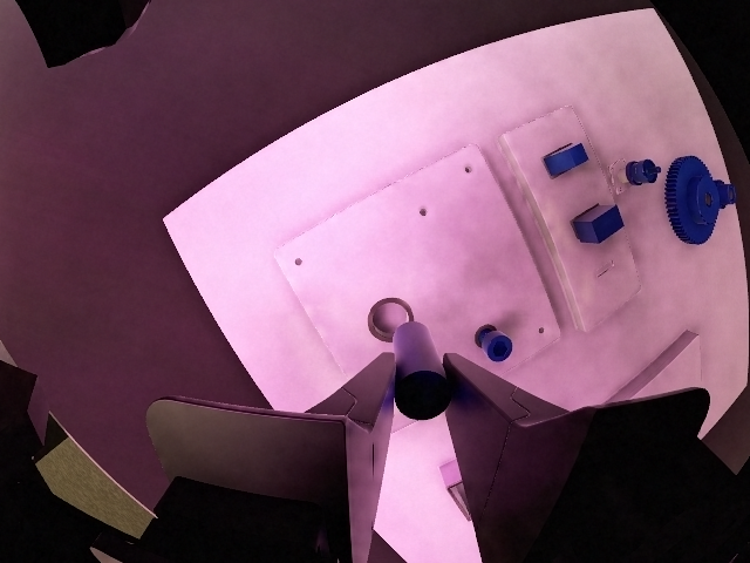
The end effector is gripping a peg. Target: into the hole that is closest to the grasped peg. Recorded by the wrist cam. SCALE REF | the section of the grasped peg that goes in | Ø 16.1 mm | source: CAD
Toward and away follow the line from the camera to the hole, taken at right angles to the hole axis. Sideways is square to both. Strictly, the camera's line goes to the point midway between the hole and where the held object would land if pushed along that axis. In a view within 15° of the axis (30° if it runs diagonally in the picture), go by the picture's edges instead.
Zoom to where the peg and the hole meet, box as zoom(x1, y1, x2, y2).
zoom(350, 290, 480, 420)
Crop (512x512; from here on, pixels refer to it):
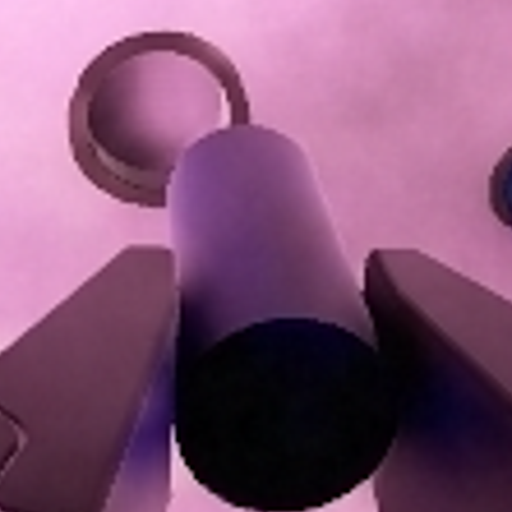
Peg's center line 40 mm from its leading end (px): [278, 365]
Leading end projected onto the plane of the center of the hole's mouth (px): [218, 141]
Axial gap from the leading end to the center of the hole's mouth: 21.2 mm

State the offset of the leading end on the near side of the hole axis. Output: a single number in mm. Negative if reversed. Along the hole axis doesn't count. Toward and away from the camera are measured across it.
-5.0

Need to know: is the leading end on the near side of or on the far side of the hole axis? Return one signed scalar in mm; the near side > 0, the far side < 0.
-5.0
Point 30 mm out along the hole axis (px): [184, 201]
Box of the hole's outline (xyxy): [87, 52, 229, 189]

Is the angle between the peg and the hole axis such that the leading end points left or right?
Right

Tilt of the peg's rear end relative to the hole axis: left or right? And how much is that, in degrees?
Left, 4°
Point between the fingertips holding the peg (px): [249, 308]
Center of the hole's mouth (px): [158, 121]
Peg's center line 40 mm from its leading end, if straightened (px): [316, 356]
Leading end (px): [243, 196]
